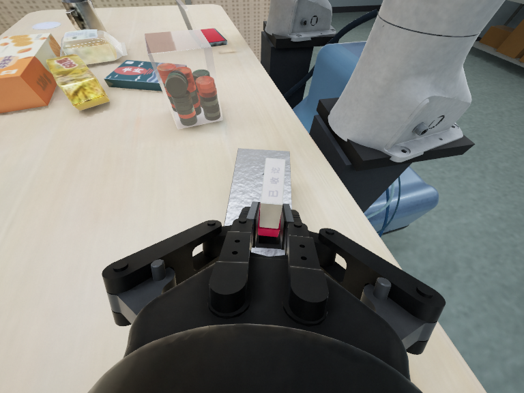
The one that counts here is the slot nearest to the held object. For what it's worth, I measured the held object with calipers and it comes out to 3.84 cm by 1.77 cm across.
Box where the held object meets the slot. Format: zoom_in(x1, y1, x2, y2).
zoom_in(220, 140, 380, 300)
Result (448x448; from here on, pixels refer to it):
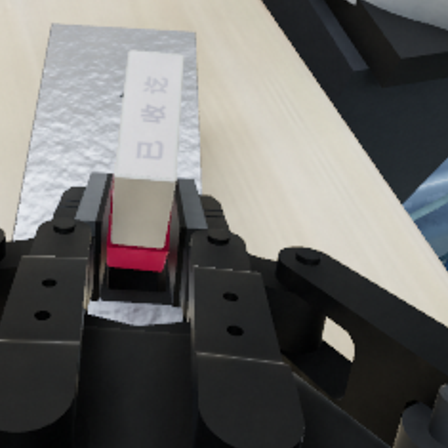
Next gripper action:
Swing the held object's rear end 8 deg away from the camera, pivoting on its leading end. Roll it 3 deg counterclockwise, as seen from its rear end. Move the held object 0.5 mm right and 4.1 mm toward the camera. Then push it straight in.
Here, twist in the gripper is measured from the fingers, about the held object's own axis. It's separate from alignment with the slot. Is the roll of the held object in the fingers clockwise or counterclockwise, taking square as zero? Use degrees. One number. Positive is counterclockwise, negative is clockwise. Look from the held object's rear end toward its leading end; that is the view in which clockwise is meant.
-2
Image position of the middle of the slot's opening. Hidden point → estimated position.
[138, 234]
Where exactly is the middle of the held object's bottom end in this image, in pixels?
[139, 212]
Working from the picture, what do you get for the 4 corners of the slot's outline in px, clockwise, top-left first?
[113, 182], [166, 185], [166, 292], [106, 288]
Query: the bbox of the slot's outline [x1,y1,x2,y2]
[106, 182, 166, 292]
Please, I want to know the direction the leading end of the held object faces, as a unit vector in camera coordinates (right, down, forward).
[0.00, 0.44, 0.90]
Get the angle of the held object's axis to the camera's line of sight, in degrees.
20
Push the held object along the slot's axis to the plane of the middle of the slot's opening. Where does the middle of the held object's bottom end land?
[138, 223]
